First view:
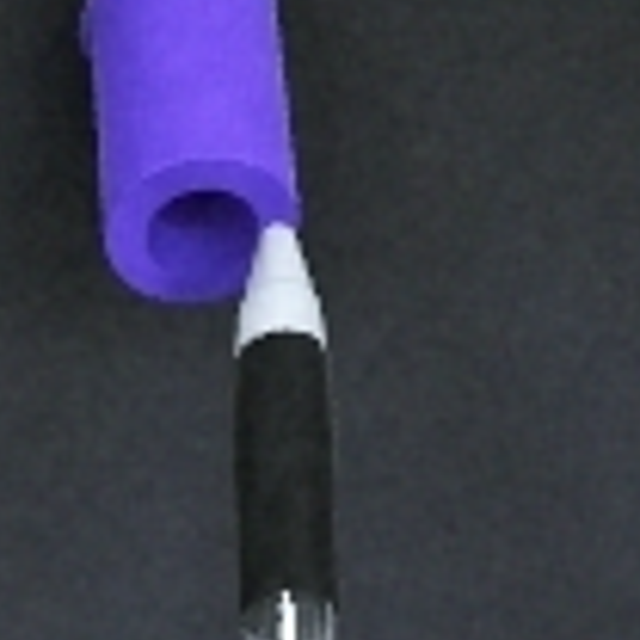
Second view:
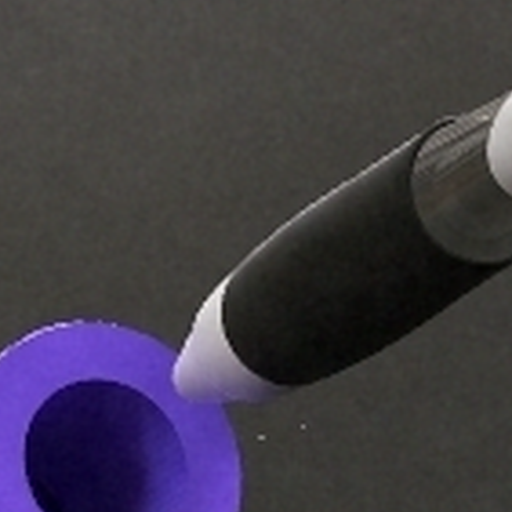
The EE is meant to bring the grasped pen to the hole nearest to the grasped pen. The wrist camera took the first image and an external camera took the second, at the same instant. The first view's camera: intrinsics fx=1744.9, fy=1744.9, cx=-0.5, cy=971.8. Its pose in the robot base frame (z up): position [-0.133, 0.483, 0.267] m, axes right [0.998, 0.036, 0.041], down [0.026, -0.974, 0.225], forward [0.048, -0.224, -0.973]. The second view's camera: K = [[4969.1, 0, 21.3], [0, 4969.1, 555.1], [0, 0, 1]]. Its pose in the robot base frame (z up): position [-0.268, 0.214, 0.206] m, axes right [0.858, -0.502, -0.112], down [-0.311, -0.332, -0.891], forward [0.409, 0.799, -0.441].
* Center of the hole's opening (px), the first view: [201, 233]
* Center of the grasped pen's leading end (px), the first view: [277, 234]
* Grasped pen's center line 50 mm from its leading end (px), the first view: [288, 592]
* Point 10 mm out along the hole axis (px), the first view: [207, 298]
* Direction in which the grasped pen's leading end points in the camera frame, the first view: [0.03, -0.93, 0.35]
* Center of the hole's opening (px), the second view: [106, 464]
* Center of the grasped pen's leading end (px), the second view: [194, 378]
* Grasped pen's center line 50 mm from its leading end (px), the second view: [458, 204]
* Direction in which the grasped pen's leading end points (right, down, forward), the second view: [-0.33, 0.21, 0.92]
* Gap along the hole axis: 3.5 mm
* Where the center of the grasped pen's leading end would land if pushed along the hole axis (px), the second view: [176, 391]
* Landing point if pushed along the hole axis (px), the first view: [274, 212]

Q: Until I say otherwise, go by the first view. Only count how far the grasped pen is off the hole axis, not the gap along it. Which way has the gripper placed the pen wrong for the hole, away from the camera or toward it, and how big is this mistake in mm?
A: Toward the camera, 1.5 mm.

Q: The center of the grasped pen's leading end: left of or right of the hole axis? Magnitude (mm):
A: Right, 9.0 mm

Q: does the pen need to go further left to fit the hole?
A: yes

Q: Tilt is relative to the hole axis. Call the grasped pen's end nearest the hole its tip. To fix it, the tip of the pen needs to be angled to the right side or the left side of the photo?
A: It needs to be angled to the left side.
